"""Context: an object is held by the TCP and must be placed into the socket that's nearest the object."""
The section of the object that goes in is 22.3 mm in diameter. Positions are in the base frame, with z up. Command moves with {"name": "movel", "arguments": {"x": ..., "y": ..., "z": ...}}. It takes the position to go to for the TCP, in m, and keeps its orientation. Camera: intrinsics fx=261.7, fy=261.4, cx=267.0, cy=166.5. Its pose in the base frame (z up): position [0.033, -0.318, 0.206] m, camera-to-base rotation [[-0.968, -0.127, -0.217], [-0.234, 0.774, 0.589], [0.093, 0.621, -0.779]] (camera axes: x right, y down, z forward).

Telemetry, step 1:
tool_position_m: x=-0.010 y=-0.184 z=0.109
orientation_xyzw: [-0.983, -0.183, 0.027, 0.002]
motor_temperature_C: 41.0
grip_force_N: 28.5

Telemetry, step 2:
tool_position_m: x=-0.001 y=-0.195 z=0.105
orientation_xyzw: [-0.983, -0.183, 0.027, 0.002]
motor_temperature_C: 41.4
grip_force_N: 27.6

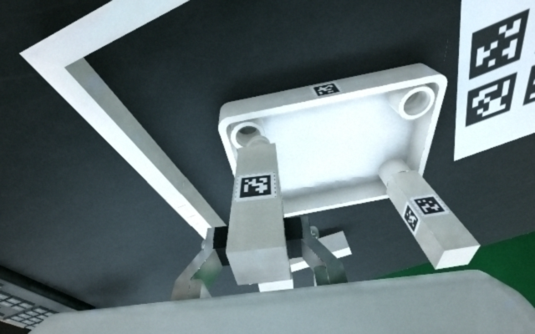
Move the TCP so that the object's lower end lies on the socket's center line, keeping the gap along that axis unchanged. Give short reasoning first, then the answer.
Now at x=-0.001 y=-0.195 z=0.105
Move by x=0.009 y=0.002 z=0.000
x: -0.001 + 0.009 = 0.008
y: -0.195 + 0.002 = -0.193
z: 0.105 + 0.000 = 0.105
Answer: {"name": "movel", "arguments": {"x": 0.008, "y": -0.193, "z": 0.105}}
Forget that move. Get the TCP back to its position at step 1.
{"name": "movel", "arguments": {"x": -0.010, "y": -0.184, "z": 0.109}}
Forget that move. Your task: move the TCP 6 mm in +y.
{"name": "movel", "arguments": {"x": -0.001, "y": -0.189, "z": 0.105}}
